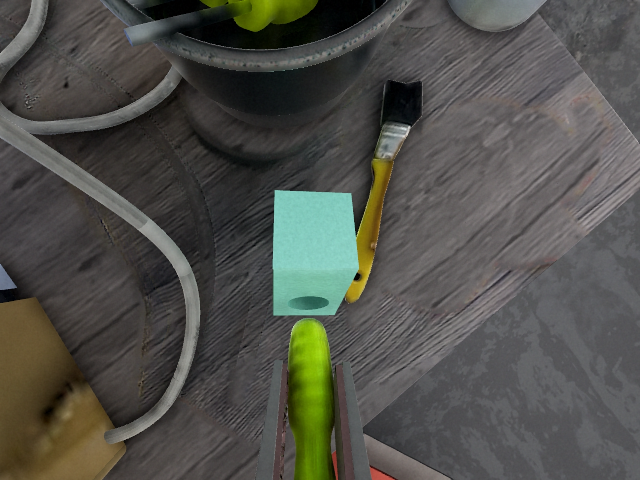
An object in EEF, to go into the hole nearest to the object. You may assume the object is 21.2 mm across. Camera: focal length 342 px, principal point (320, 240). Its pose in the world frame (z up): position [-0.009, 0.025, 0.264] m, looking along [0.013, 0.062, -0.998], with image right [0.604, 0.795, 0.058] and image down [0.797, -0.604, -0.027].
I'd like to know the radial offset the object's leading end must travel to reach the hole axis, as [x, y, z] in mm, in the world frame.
[1.4, -0.5, -2.7]
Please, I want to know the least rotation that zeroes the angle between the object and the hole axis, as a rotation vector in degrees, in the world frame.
[9, 12, -1]
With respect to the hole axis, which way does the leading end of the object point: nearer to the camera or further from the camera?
further
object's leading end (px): (307, 322)
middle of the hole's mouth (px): (308, 303)
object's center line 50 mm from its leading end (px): (312, 427)
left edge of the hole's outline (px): (287, 304)
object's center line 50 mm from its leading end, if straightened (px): (310, 432)
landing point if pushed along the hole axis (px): (307, 301)
